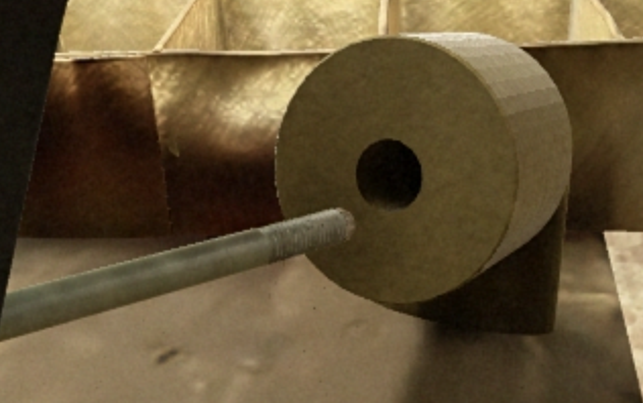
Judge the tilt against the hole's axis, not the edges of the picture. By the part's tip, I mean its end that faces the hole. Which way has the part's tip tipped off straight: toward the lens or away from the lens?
Toward the lens, by 21°.
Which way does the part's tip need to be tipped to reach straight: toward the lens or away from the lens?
Away from the lens, by 21°.
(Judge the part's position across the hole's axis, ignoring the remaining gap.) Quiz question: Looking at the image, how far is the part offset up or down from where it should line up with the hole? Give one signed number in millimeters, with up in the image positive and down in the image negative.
-4 mm
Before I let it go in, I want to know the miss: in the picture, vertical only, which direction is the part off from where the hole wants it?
Down
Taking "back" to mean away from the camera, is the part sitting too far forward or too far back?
too far back
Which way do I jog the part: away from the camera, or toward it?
toward
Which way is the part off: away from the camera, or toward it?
away
